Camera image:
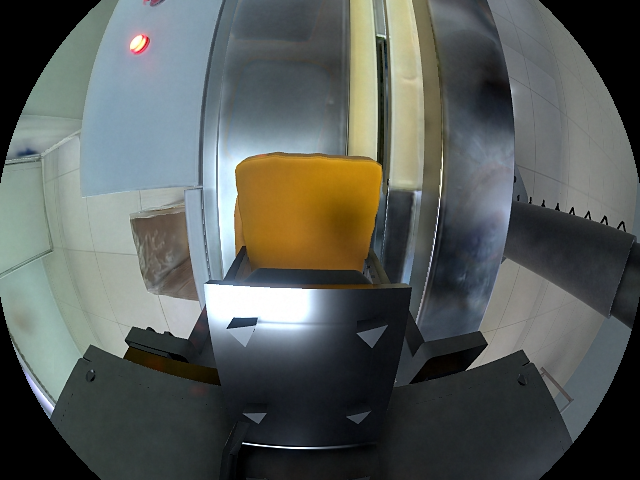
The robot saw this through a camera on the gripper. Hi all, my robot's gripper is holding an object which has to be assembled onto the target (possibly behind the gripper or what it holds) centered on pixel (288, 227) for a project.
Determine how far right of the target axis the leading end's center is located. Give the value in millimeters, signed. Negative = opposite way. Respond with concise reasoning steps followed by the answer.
Leading end at (307, 226), target at (288, 227)
Gap along the axis ≈ 20.8 mm
Pushed straight on, it lands at (307, 219)
Its miss has a component of 19.9 px right
Scale that way ≈ 1.53 px/mm
Offset = 19.9 / 1.53 = 13.0 mm
Answer: 13.0
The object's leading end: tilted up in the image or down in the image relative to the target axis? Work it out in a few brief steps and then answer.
Leading end at (307, 226)
10 mm back along its center line: (306, 235)
If it were straight, that would be at (306, 230)
The difference has a component of 4.7 px down in the image
At about 1.89 px/mm, that's 4.7 / 1.89 = 2.5 mm
Its tail end leans asin(2.5 / 10) = 14° that way, so its leading end points up in the image
Answer: up
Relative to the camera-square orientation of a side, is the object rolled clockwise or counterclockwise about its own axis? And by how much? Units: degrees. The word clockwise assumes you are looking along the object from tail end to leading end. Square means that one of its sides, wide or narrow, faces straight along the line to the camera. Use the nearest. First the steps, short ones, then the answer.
Across its leading end, its midline runs from (247, 224) to (366, 228)
Square to the camera, that would run from (247, 224) to (366, 228)
So it's rolled about 0°
Answer: 0°
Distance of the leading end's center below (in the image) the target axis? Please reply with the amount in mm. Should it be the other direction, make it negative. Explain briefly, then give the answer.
Leading end at (307, 226), target at (288, 227)
Gap along the axis ≈ 20.8 mm
Pushed straight on, it lands at (307, 219)
Its miss has a component of 7.6 px up in the image
Scale that way ≈ 1.51 px/mm
Offset = 7.6 / 1.51 = 5.0 mm
Answer: -5.0
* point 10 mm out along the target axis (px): (286, 230)
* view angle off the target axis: 14°
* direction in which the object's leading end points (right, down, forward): [-0.04, -0.51, 0.86]
